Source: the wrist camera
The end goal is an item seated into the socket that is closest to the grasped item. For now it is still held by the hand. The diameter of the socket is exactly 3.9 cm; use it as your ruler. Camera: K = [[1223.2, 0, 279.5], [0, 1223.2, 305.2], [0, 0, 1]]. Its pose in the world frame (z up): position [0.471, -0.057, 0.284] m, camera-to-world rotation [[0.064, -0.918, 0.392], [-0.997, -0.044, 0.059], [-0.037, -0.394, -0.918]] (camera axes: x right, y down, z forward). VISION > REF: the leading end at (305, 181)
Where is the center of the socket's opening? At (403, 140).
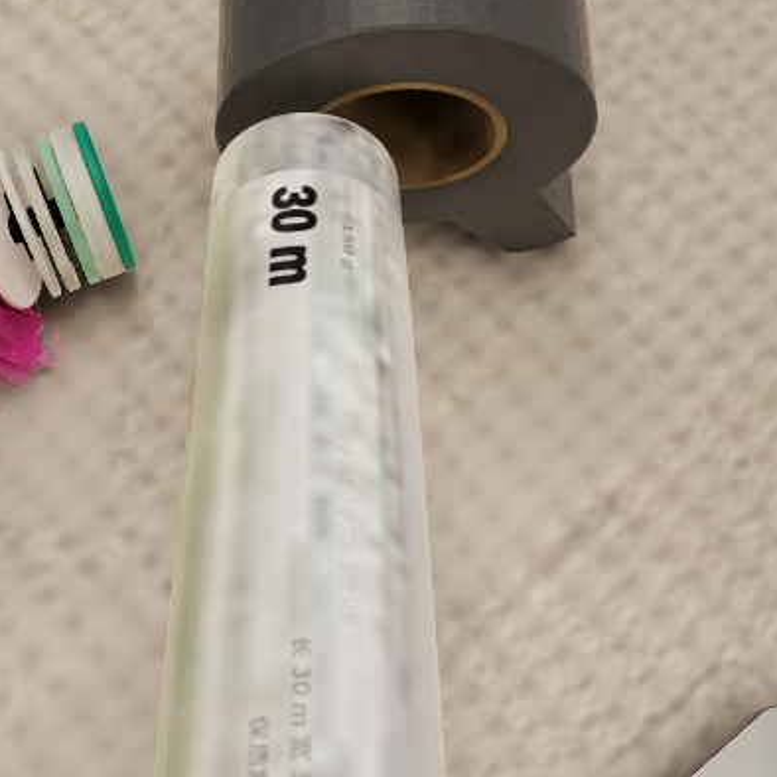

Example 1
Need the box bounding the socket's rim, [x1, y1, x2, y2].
[312, 89, 496, 184]
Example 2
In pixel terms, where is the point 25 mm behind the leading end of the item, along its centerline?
(305, 269)
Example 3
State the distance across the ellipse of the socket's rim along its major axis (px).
184
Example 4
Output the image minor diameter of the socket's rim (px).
95
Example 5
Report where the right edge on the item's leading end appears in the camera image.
(397, 179)
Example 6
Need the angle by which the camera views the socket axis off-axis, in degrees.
59
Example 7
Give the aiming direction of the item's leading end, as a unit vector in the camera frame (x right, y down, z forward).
[0.02, -0.73, 0.69]
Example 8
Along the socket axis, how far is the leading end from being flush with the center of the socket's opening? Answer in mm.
15 mm
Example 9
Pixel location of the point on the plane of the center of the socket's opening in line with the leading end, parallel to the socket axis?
(306, 118)
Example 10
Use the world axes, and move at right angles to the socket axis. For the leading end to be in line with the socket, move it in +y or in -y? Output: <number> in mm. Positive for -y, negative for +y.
21
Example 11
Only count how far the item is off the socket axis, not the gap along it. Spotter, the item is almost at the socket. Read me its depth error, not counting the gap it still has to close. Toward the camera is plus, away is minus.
+10 mm
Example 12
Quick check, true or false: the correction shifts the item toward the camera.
False
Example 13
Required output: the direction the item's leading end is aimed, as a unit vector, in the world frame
[0.94, 0.05, -0.35]
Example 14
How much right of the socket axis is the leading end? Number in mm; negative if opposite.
-20
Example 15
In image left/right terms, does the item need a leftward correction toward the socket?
No
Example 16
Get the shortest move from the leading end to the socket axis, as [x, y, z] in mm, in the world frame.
[1.1, -20.5, -9.0]
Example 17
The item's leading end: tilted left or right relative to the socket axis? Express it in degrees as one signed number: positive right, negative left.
-1
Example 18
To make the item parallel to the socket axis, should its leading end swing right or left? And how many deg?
1° right
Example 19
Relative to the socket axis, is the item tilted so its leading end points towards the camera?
No
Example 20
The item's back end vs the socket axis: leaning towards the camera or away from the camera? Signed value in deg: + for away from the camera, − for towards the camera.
-20
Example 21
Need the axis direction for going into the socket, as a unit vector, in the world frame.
[1.00, 0.05, 0.00]
